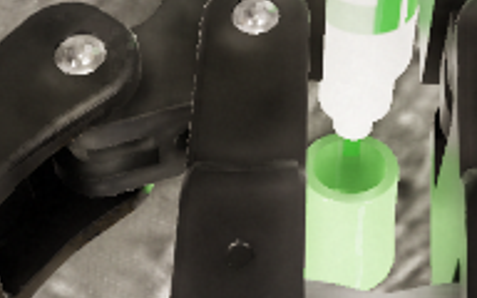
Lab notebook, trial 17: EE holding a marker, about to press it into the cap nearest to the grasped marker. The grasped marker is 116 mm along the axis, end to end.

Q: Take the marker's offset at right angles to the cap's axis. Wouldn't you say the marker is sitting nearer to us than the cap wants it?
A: No
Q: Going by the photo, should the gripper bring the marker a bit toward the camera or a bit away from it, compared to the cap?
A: A bit toward the camera, 2.5 mm.
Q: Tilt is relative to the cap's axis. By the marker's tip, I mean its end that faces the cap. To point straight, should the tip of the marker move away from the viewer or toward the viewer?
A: toward
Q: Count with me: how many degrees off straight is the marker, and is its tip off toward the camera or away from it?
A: 5 degrees, away from the camera.
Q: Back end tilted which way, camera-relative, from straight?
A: Toward the camera.
